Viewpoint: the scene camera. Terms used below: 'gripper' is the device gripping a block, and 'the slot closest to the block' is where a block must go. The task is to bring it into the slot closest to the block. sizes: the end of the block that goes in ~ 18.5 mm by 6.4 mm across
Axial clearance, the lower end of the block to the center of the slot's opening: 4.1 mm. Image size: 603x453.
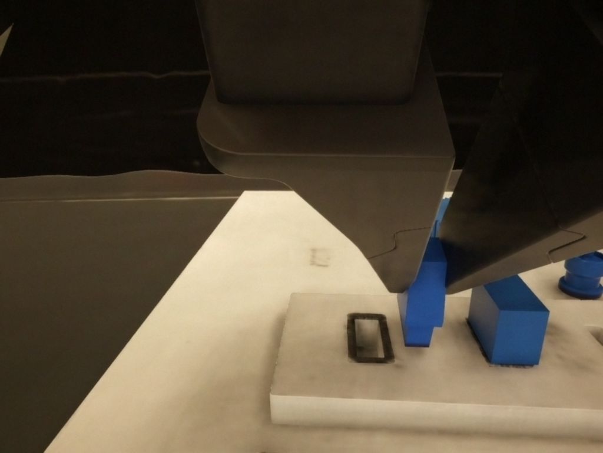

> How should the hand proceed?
Swing the block's rear end 3 degrees left and 16 degrees to the far side, pivoting on its leading end. Move the block 11.9 mm left and 4.0 mm to the near side. Then slide it straight in.
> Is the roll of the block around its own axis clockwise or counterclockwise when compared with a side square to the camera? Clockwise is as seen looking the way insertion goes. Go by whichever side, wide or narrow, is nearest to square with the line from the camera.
Counterclockwise
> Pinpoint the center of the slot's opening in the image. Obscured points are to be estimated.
[368, 335]
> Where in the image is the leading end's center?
[411, 320]
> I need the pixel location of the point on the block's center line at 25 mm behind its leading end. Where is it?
[425, 253]
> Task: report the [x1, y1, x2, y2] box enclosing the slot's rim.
[354, 317, 385, 357]
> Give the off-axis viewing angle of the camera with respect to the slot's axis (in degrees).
56 degrees
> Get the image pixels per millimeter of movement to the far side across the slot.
2.0
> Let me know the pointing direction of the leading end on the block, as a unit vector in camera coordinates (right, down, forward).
[0.02, 0.81, 0.59]
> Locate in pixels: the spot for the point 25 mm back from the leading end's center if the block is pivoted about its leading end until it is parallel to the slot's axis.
[418, 239]
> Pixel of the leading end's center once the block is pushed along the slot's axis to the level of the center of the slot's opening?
[410, 332]
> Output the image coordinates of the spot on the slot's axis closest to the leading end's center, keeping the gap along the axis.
[369, 323]
